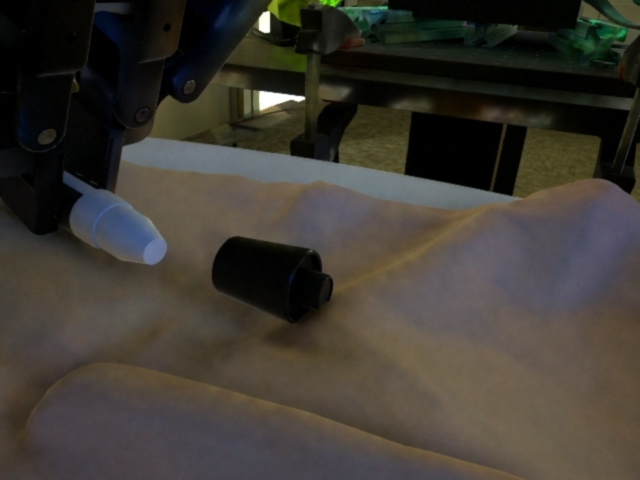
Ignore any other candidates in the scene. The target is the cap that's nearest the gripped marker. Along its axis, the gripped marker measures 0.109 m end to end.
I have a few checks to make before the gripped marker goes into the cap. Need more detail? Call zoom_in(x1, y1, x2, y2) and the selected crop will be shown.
zoom_in(0, 120, 320, 440)
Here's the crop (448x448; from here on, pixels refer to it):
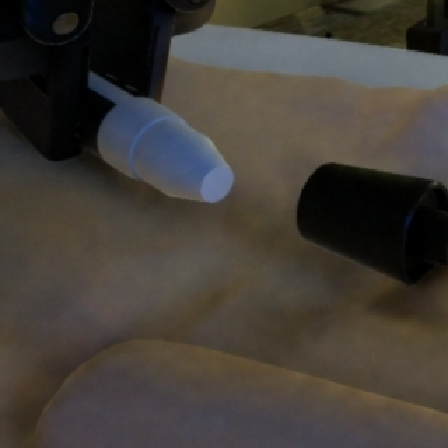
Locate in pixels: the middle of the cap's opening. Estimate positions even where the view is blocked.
x=321, y=202
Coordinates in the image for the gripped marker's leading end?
x=217, y=184
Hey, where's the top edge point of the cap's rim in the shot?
x=332, y=165
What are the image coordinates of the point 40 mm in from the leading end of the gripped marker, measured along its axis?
x=104, y=114
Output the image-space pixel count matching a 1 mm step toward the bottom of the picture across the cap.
5.3
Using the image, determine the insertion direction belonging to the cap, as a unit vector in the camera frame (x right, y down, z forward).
[0.89, 0.23, -0.38]
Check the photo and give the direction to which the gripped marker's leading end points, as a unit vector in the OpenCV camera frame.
[0.79, 0.38, -0.47]
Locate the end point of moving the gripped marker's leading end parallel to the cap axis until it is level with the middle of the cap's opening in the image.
x=312, y=213
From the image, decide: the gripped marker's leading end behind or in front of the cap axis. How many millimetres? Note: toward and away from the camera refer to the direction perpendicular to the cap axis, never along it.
in front, 1.7 mm
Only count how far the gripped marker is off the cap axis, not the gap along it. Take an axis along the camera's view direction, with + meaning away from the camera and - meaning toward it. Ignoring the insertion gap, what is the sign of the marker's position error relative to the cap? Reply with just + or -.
-
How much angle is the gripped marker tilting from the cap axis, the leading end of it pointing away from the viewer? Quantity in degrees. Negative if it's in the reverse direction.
-4.9
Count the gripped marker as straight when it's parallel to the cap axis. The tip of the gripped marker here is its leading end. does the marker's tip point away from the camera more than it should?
no
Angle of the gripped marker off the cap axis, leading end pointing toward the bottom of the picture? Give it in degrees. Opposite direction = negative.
10.6
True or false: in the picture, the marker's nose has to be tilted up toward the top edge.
True
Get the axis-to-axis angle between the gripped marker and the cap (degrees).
11.7°
